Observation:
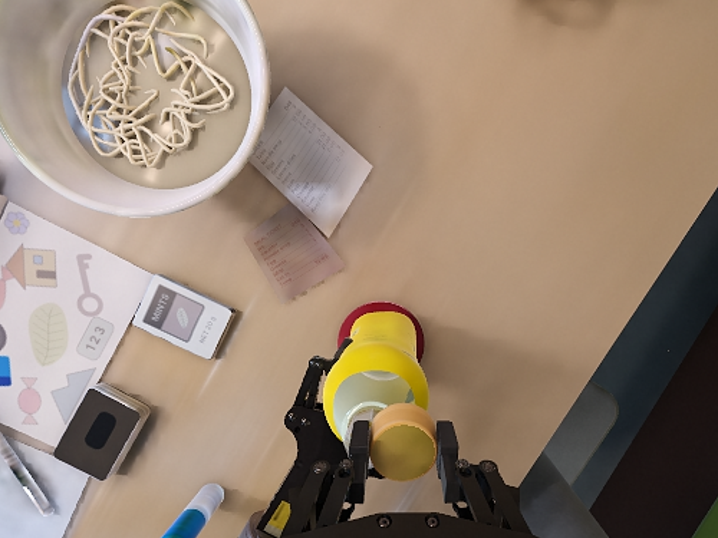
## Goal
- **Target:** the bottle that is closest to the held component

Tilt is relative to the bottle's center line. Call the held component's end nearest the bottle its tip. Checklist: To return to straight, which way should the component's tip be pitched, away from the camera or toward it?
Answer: The tip should be pitched 7° away from the camera.
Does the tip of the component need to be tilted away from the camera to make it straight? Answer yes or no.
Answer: yes
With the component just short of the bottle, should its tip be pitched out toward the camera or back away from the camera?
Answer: Back away from the camera
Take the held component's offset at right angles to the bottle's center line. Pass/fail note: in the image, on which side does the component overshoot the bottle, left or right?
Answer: Right
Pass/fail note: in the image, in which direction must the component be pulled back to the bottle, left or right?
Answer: Left
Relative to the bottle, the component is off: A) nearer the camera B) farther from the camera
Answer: A
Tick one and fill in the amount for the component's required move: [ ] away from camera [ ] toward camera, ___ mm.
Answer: Away from camera, 8.7 mm
